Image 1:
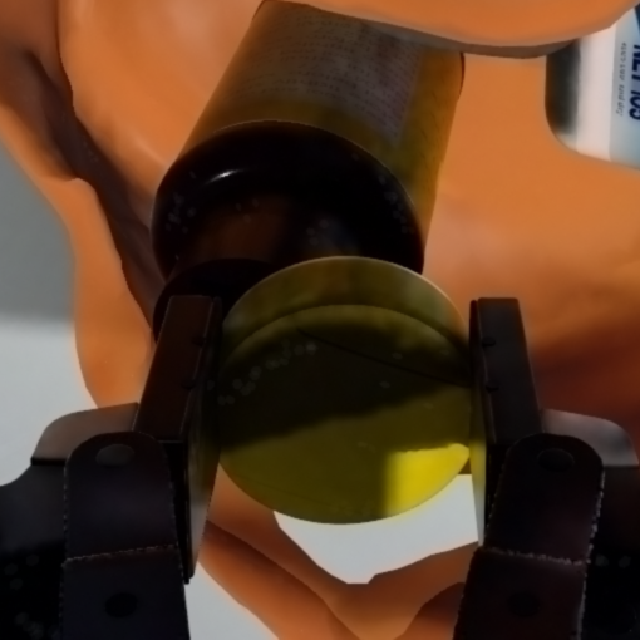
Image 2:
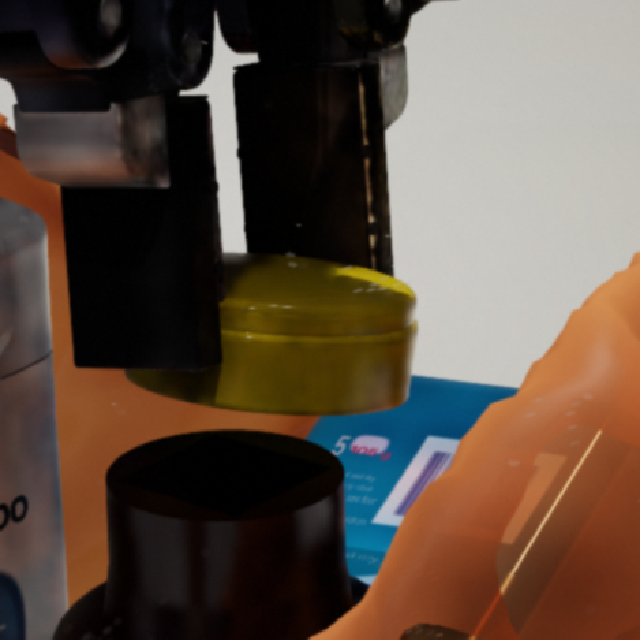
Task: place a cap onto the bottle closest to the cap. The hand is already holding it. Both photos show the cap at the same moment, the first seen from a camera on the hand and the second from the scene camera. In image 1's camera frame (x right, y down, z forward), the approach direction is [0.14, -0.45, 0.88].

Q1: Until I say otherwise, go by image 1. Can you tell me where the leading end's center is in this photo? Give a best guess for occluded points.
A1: (343, 360)

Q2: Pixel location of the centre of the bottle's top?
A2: (250, 340)

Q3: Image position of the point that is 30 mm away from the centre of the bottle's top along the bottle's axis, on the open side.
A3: (198, 476)

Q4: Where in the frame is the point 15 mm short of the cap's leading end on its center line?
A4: (344, 430)

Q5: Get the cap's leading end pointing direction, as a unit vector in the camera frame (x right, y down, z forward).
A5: [-0.05, -0.46, 0.89]

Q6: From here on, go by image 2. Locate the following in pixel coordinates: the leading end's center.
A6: (266, 383)

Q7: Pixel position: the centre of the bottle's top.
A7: (224, 474)

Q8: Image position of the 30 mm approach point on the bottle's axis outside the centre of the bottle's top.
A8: (219, 267)

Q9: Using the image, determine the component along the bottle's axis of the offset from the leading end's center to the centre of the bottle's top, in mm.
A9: 6.9 mm

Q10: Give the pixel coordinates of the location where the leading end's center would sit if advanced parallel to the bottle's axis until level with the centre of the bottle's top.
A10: (267, 429)

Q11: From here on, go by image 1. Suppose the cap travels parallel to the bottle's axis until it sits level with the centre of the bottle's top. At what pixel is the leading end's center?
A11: (351, 332)

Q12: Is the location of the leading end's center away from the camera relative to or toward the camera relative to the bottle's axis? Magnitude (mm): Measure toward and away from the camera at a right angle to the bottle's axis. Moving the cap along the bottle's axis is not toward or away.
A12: toward, 8.2 mm

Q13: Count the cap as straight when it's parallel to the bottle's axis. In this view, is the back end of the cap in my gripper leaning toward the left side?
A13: No

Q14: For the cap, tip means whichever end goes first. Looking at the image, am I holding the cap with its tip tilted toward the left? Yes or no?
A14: Yes

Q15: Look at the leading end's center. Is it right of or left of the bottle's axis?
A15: right

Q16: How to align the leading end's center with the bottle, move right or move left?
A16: left
